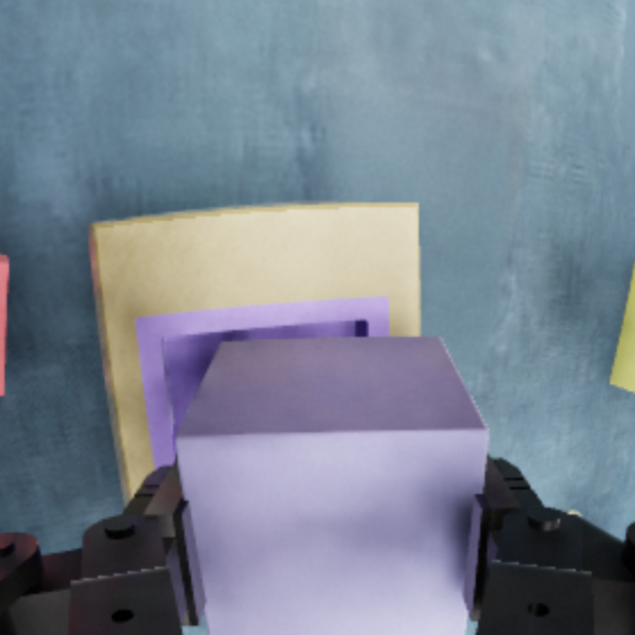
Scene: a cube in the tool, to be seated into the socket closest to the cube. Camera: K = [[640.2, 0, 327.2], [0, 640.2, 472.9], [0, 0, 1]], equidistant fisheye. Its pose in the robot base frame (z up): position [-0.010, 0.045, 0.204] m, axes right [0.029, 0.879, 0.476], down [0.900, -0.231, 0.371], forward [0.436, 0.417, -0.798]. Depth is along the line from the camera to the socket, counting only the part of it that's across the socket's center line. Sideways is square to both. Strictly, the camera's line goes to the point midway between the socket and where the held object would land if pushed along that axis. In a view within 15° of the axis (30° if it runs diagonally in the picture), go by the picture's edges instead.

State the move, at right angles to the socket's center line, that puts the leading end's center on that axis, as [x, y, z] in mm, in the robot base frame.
[-0.6, -13.0, -3.9]
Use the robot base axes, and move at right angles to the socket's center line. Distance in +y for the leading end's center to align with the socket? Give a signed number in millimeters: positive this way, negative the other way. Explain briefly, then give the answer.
Move right ≈ -12.3 mm, along [-0.38, 0.89, 0.25]
Move away from the camera ≈ -5.8 mm, along [0.92, 0.36, 0.15]
y: -12.3 × 0.89 + -5.8 × 0.36 = -13.0 mm
=> -13.0
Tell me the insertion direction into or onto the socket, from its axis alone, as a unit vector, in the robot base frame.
[0.05, 0.29, -0.96]
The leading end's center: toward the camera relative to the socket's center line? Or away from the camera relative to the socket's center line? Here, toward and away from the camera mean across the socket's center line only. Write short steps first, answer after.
Leading end at (333, 435), socket at (272, 426)
Gap along the axis ≈ 10.0 mm
Pushed straight in, it lands at (325, 423)
Its miss has a component of 21.3 px away from the camera
Scale that way ≈ 3.69 px/mm
Offset = 21.3 / 3.69 = 5.8 mm
=> away
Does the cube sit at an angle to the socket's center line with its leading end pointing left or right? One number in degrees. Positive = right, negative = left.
+13
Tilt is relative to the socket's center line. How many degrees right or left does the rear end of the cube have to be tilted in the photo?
13° right.
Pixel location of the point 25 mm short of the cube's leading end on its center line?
(333, 489)
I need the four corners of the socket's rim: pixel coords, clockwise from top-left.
(160, 337), (367, 319), (371, 504), (185, 527)
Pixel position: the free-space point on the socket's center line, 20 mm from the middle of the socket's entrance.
(283, 454)
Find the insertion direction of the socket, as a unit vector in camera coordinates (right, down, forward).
[-0.20, -0.38, 0.90]
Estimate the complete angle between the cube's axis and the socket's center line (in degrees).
14
